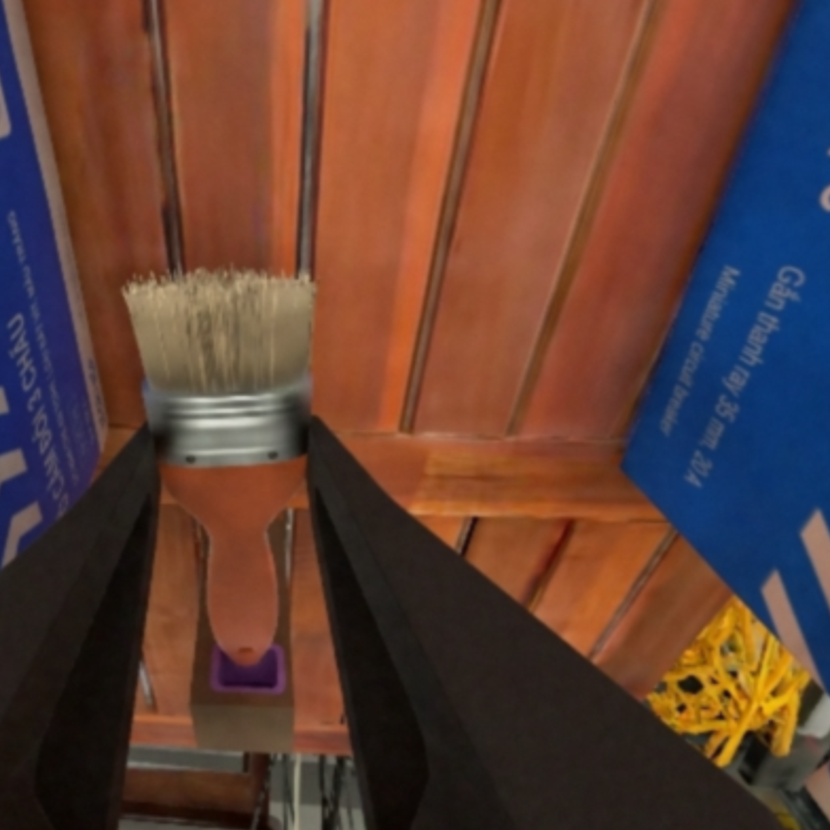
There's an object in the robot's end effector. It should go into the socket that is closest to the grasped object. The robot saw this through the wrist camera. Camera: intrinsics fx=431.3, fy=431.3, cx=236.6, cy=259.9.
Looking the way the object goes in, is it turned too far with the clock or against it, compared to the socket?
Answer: Against it
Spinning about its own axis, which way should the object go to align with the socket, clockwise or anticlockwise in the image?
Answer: It should go clockwise.
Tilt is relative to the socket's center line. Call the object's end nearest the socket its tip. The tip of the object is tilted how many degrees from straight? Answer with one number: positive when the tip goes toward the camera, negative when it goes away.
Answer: -3.8°
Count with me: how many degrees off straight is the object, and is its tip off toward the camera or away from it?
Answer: 3.8 degrees, away from the camera.
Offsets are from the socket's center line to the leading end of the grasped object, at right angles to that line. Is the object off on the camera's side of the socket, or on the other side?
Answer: the other side
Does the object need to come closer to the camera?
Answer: Yes.
